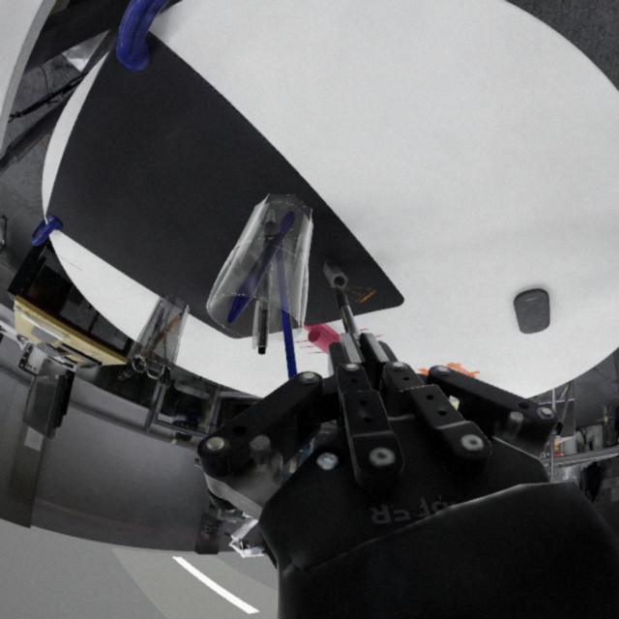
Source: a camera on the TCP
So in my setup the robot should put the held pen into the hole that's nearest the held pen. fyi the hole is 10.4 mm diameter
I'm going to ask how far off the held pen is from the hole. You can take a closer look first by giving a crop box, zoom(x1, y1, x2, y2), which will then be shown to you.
zoom(290, 230, 390, 330)
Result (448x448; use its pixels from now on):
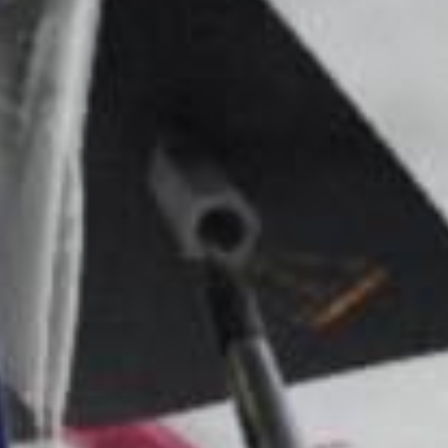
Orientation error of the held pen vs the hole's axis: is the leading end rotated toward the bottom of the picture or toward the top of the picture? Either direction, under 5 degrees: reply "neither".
neither
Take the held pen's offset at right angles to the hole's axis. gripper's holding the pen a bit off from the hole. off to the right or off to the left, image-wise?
to the left
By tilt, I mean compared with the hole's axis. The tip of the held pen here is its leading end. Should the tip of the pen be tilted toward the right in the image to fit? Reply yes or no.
no
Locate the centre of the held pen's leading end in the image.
(209, 249)
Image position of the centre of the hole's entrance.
(221, 230)
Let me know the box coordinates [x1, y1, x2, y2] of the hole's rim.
[197, 206, 245, 253]
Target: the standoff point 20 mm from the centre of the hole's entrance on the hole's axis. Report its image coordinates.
(237, 253)
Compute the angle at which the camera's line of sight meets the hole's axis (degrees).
17
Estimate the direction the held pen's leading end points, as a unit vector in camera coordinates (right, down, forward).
[0.00, -0.33, 0.95]
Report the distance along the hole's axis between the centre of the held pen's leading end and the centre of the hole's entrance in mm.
Can't tell exactly from this far: probably 8 to 39 mm. A closer look would help.
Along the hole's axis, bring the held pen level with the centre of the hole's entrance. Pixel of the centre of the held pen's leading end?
(200, 235)
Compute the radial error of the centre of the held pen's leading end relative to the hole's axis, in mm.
4.5
